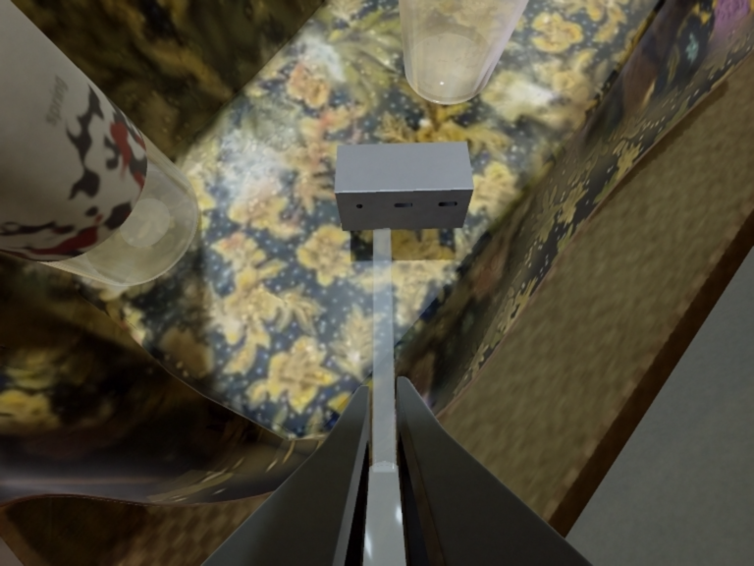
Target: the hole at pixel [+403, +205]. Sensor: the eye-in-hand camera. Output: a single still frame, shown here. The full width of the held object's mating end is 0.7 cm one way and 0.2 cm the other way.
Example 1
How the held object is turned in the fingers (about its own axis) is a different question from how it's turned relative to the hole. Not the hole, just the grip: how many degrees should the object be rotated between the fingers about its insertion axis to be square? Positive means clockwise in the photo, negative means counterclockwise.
10°
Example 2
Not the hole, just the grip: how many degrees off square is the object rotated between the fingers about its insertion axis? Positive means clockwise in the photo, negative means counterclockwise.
-10°
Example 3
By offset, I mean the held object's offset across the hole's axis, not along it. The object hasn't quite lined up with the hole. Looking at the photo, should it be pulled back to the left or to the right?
It should be pulled back to the right.
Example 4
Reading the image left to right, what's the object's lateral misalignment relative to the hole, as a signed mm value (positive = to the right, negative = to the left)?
-9 mm
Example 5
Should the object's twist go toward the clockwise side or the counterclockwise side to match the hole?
clockwise
